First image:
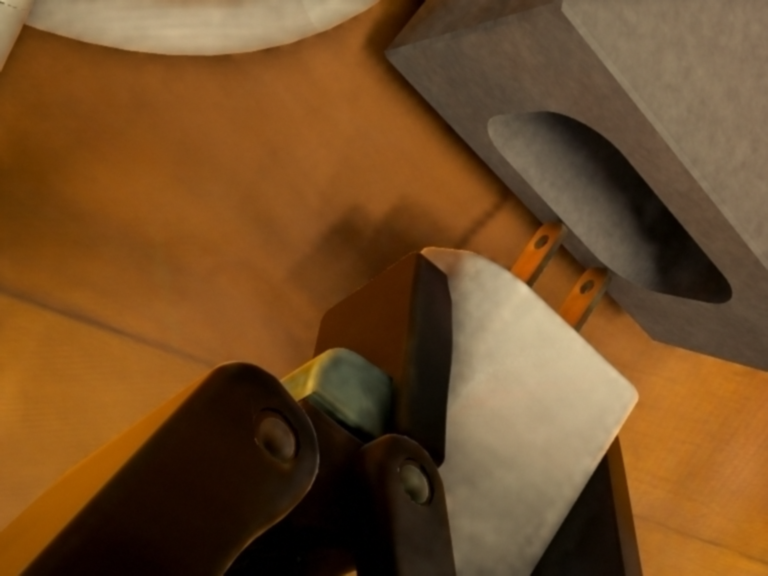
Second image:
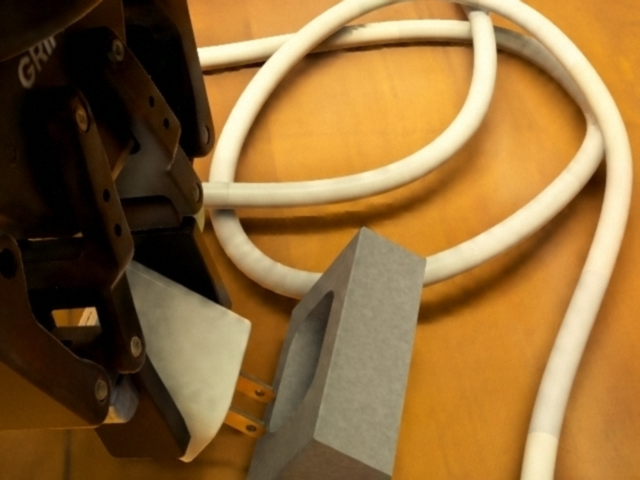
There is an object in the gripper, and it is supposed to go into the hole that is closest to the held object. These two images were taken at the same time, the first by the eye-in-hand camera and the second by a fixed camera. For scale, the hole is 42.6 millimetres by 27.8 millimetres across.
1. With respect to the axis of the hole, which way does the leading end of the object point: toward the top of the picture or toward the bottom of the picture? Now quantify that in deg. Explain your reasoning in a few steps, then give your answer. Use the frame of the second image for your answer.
Leading end at x=269, y=415
50 mm back along its center line: x=111, y=336
If it were straight, that would be at x=109, y=338
The difference has a component of 2.7 px toward the top of the picture
At about 3.71 px/mm, that's 2.7 / 3.71 = 0.7 mm
Its back end leans asin(0.7 / 50) = 1° that way, so its leading end points toward the bottom of the picture
=> 1 deg down
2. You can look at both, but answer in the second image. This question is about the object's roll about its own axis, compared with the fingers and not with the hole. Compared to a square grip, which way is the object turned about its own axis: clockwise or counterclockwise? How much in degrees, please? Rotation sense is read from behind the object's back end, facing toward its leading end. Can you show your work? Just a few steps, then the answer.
Across its leading end, its midline runs from x=264, y=435 to x=273, y=395
Square in the fingers, that would run from x=264, y=435 to x=274, y=395
So it's rolled about 2° counterclockwise
=> 2 deg counterclockwise
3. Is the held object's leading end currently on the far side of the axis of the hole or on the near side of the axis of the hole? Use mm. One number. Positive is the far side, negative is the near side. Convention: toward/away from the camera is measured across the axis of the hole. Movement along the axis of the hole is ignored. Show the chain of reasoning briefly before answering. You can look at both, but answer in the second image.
The second image: leading end at x=269, y=415, hole at x=301, y=359
The first image: leading end at x=580, y=247, hole at x=606, y=212
Let g be the gap along the axis, d the offset away from the second image's camera, and s the offset downward in the second image
s ≈ 17.9 mm
In the second image it looks 1.4 mm out along the axis: 0.97 g + 0.24 d - 0.01 s = 1.4
In the first image it looks -0.1 mm across the axis (right is positive): -0.96 d + 0.28 s = -0.1
Solving: g = 0.3 mm, d = 5.3 mm
=> 5.3
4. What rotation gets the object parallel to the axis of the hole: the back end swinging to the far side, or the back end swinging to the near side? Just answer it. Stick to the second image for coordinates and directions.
far side
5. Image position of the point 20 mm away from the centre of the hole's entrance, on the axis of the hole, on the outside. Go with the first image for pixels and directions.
x=530, y=318
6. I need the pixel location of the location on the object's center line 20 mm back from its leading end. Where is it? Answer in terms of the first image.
x=517, y=341
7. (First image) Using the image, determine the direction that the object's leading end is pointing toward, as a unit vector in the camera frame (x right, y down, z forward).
[0.57, -0.80, 0.19]
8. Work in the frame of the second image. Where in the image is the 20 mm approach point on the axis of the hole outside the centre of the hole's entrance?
x=239, y=328
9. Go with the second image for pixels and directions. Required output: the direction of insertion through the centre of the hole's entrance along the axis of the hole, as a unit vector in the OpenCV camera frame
[0.87, 0.45, 0.21]
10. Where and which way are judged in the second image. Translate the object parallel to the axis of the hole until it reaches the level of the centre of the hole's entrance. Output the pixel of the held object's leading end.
x=269, y=415
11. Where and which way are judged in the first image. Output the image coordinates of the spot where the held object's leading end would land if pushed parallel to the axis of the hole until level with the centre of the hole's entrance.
x=581, y=246
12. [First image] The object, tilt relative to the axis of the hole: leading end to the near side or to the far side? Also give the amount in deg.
2 deg to the far side
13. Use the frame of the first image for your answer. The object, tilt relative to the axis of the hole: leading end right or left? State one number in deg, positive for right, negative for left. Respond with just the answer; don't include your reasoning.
-2
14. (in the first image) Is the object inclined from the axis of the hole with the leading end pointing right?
no
